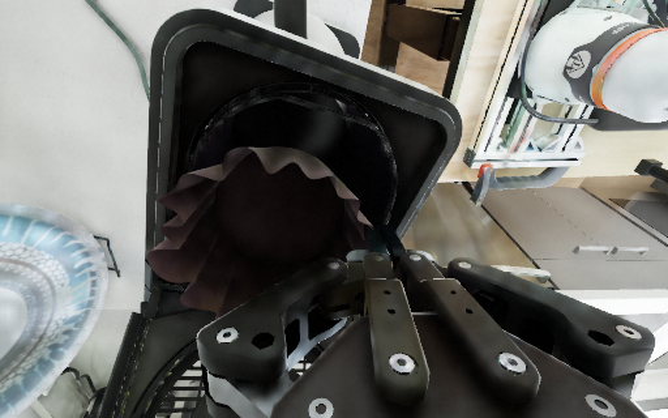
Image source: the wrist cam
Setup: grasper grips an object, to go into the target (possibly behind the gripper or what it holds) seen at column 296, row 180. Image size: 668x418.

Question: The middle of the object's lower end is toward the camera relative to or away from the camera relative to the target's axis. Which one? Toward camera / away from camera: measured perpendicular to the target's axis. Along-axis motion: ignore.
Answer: away
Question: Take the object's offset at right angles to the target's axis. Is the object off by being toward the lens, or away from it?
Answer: Away from the lens, 17.0 mm.
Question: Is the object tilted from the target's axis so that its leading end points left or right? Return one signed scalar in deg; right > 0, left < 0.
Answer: 2.4
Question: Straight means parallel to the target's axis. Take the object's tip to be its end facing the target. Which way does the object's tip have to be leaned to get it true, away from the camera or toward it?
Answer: Toward
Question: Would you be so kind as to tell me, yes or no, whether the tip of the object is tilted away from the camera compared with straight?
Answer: Yes
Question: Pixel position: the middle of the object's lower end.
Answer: (281, 210)
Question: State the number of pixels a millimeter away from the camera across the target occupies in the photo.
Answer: 1.2
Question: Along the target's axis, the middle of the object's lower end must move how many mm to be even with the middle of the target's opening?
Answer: 11.4 mm
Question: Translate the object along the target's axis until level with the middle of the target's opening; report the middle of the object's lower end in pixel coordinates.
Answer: (281, 201)
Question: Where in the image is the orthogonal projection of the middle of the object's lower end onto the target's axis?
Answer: (297, 189)
